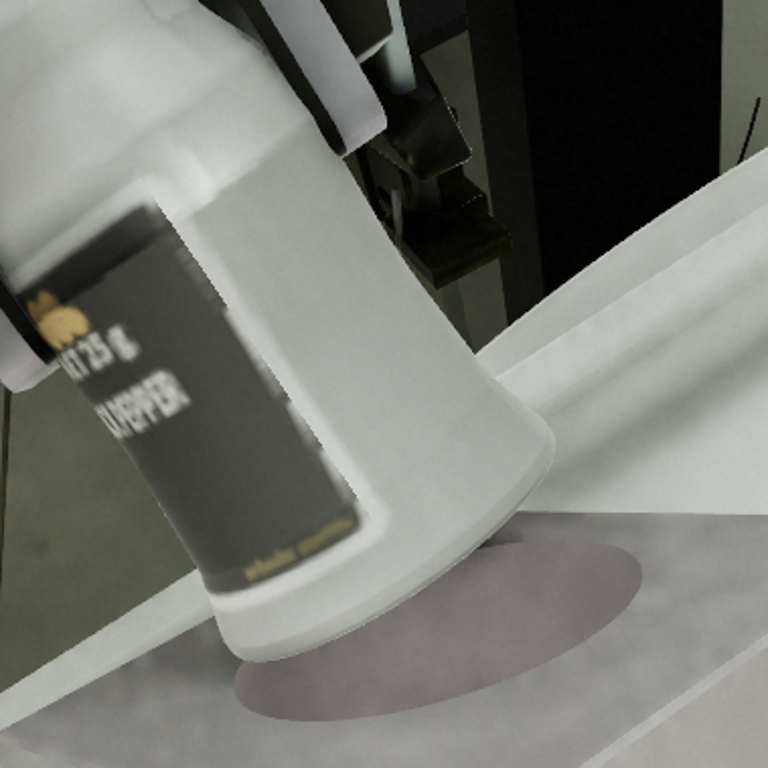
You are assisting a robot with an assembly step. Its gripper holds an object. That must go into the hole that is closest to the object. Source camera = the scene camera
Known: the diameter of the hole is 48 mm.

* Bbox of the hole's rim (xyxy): [233, 539, 642, 721]
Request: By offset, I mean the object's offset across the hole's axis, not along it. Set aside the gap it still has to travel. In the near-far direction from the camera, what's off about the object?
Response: It's too far from the camera.
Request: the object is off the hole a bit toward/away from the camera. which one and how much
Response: away, 3.7 mm
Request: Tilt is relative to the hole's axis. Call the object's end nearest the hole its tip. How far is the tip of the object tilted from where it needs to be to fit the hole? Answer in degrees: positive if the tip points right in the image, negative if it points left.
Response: +16°
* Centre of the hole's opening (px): [432, 622]
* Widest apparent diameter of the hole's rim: 426 px
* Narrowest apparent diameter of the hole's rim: 138 px
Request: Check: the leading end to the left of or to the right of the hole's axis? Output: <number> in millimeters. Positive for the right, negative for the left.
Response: -1.8
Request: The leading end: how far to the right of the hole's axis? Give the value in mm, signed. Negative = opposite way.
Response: -1.8
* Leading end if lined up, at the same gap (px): [409, 549]
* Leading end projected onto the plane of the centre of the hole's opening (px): [413, 617]
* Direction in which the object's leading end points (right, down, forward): [0.56, 0.78, 0.27]
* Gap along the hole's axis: 9.1 mm
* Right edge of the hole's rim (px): [636, 559]
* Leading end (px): [391, 545]
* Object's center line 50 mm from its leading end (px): [134, 168]
